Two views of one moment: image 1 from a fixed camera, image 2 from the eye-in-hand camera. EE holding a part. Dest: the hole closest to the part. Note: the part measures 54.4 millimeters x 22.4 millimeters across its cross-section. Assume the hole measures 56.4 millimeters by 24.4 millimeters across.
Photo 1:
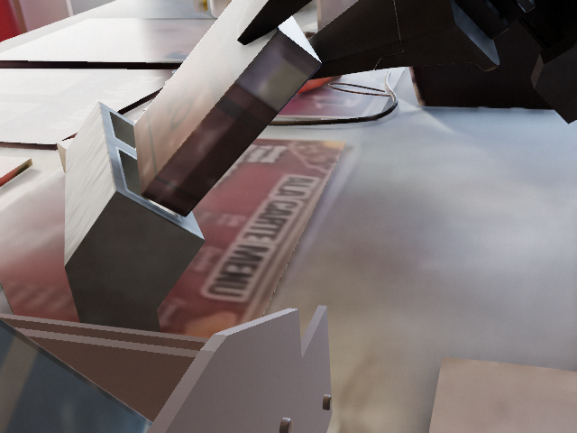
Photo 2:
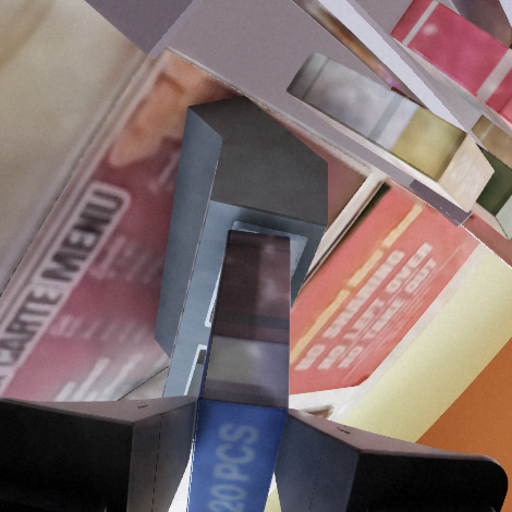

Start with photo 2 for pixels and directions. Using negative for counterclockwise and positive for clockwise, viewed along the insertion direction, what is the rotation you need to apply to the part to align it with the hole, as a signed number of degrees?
+7.3°

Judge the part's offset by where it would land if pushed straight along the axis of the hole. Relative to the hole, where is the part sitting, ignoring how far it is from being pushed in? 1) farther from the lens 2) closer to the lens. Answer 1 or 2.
2

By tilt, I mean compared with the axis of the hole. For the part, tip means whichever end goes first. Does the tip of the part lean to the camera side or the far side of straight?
It leans to the far side, by 14.3°.

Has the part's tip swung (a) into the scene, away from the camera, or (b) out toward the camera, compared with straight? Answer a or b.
a
